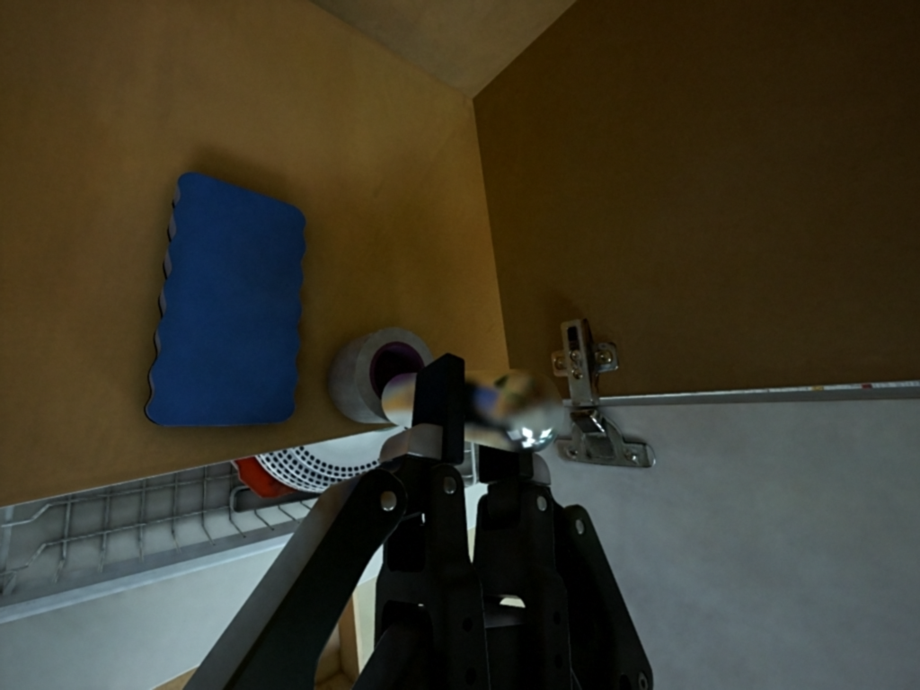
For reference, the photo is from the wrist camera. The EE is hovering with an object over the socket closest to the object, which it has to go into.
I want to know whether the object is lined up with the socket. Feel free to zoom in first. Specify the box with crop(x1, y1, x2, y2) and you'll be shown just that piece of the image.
crop(320, 260, 580, 520)
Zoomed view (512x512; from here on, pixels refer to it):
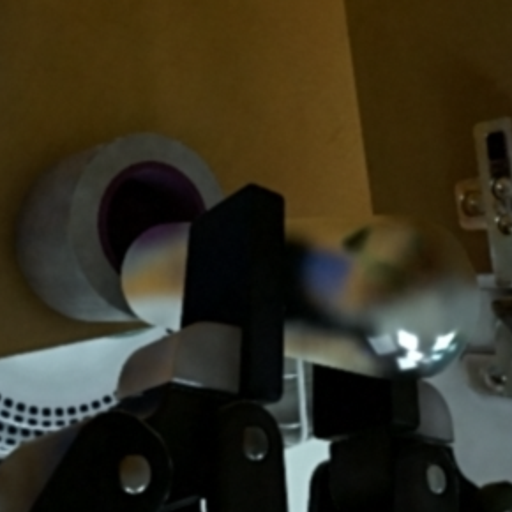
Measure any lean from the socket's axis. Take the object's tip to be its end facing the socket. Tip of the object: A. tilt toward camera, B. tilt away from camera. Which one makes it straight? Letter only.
A
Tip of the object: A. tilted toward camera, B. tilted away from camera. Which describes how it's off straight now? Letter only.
B
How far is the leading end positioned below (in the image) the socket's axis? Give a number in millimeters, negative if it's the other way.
13.3
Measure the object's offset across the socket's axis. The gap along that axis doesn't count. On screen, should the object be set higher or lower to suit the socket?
higher
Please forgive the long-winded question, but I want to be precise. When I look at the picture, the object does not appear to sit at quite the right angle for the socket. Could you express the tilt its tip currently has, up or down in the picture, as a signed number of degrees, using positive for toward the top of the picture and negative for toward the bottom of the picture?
+4.0°
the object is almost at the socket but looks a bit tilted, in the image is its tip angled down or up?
its tip is angled up.
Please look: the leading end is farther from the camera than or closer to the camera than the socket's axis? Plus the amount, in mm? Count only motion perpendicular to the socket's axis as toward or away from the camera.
5.1 mm closer
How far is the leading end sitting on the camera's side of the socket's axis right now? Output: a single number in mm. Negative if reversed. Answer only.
5.1
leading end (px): (167, 274)
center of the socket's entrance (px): (156, 224)
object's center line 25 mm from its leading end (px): (216, 279)
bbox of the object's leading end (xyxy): [119, 224, 211, 326]
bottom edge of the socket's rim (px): (163, 280)
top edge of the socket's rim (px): (149, 169)
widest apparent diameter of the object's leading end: 103 px
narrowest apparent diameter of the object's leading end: 91 px
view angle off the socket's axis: 32.8°
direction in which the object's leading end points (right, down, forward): [-0.57, 0.08, 0.82]
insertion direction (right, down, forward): [-0.66, 0.16, 0.73]
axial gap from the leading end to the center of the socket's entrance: 10.1 mm
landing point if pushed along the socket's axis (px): (146, 276)
